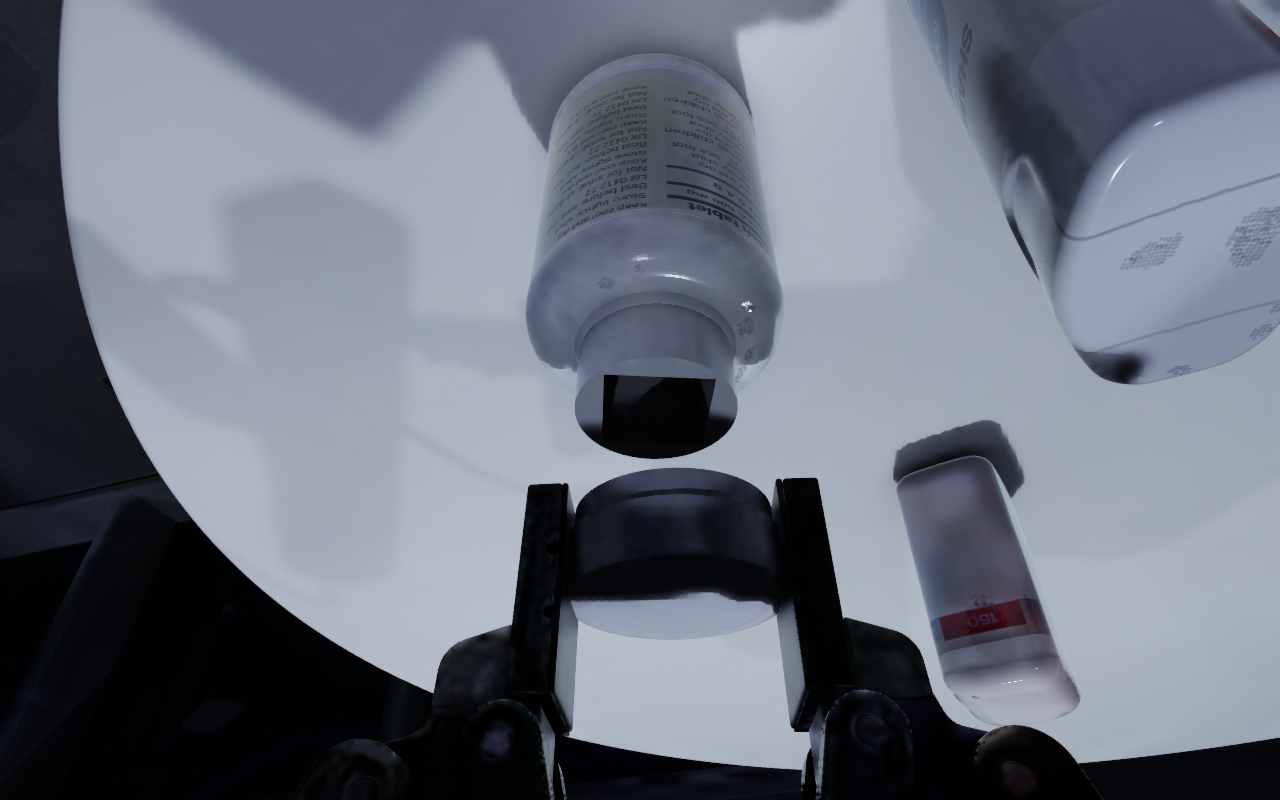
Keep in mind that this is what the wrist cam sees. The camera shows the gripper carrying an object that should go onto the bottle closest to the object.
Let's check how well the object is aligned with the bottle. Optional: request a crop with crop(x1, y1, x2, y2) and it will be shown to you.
crop(460, 300, 820, 660)
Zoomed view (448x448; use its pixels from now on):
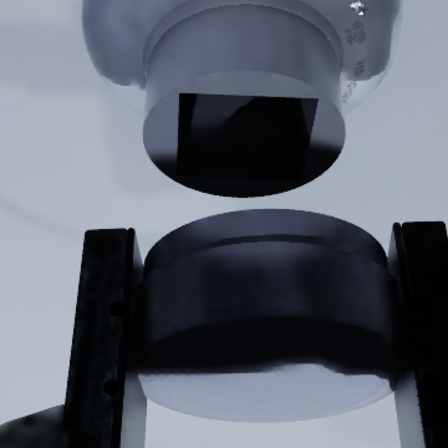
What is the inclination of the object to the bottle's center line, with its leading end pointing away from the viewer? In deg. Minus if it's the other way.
-3
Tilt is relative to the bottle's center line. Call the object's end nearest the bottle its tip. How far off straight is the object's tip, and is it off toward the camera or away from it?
3°, toward the camera
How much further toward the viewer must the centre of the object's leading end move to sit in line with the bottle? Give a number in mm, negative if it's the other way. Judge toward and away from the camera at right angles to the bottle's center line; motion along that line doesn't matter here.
6.8
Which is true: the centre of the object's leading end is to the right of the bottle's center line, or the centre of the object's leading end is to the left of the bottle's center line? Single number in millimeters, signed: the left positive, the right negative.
-2.8
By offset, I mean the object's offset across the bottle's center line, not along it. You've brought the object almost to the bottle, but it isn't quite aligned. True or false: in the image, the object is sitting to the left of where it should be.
False
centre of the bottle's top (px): [243, 139]
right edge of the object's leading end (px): [386, 268]
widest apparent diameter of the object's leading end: 244 px
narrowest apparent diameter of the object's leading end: 113 px
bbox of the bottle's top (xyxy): [142, 70, 346, 198]
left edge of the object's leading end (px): [144, 274]
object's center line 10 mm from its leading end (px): [267, 333]
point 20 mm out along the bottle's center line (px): [245, 246]
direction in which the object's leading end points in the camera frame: [-0.01, -0.81, 0.59]
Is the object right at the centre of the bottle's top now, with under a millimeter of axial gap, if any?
no
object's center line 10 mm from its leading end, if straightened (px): [266, 331]
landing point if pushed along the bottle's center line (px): [262, 164]
